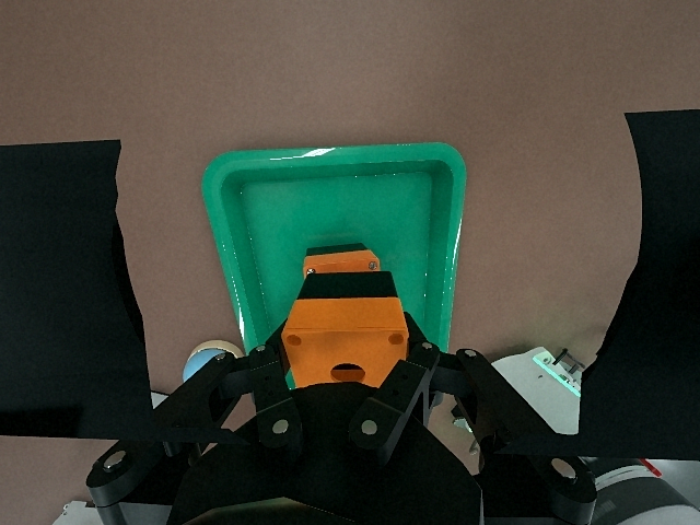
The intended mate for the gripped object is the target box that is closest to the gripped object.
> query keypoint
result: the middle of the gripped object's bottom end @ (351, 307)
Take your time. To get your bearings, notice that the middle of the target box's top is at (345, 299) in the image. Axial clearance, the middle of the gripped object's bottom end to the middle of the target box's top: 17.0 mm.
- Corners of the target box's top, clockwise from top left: (302, 266), (379, 257), (381, 327), (312, 338)
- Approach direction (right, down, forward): [-0.16, -0.32, 0.93]
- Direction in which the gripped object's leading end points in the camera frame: [0.04, -0.49, 0.87]
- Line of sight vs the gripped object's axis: 40.9°
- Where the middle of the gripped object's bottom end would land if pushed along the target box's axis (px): (348, 298)
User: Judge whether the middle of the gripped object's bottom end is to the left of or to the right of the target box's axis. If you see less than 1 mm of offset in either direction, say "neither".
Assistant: Right
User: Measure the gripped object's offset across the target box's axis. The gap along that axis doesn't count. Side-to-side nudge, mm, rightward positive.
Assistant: -3.1 mm
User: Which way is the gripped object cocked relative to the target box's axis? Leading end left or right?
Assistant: Right
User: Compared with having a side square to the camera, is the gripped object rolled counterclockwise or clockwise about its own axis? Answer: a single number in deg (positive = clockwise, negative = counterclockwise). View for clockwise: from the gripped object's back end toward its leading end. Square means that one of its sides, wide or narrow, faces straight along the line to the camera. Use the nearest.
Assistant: -5.3
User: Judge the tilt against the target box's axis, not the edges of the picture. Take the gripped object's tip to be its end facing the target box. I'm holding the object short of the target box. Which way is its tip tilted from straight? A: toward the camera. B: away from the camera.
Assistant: A
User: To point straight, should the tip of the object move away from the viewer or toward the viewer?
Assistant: away
